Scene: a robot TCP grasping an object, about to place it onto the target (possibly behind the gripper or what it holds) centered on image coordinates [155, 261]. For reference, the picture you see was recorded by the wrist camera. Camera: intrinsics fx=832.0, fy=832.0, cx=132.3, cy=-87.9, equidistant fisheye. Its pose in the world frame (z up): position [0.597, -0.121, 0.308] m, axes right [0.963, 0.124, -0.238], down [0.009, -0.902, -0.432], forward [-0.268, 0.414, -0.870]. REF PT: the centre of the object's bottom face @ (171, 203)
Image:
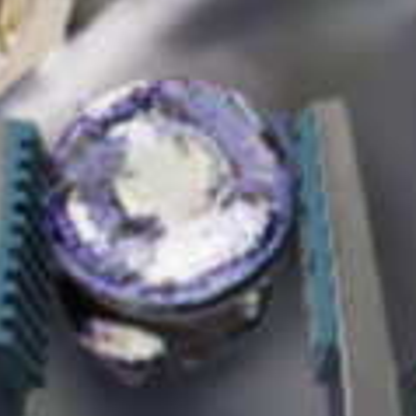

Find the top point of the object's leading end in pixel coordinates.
(172, 95)
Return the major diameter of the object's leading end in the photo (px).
247 px
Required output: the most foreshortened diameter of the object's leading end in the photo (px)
224 px
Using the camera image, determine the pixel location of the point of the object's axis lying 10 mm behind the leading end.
(167, 182)
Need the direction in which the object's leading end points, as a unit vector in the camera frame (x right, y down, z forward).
[0.12, 0.65, 0.75]
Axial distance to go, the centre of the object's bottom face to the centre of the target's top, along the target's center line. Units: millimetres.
Can't tell exactly from nearly end-on: about 0 to 13 mm. A side view would help.
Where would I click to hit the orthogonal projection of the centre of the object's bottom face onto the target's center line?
(146, 259)
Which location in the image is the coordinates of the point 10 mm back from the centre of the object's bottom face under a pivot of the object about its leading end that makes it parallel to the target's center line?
(160, 197)
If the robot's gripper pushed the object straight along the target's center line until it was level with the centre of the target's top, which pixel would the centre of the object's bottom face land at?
(179, 207)
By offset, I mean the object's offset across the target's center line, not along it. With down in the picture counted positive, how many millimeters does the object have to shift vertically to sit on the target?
10.4 mm
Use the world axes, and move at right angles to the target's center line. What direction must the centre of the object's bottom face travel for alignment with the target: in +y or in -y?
-y
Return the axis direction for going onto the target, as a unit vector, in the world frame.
[0.00, 0.00, -1.00]
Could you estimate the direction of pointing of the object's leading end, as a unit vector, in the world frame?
[-0.08, -0.26, -0.96]
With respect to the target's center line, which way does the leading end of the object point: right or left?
left
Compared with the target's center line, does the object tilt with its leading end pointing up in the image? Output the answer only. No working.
no
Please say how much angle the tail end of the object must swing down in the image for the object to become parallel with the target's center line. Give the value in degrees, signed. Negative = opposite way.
15
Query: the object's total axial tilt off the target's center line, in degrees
16°
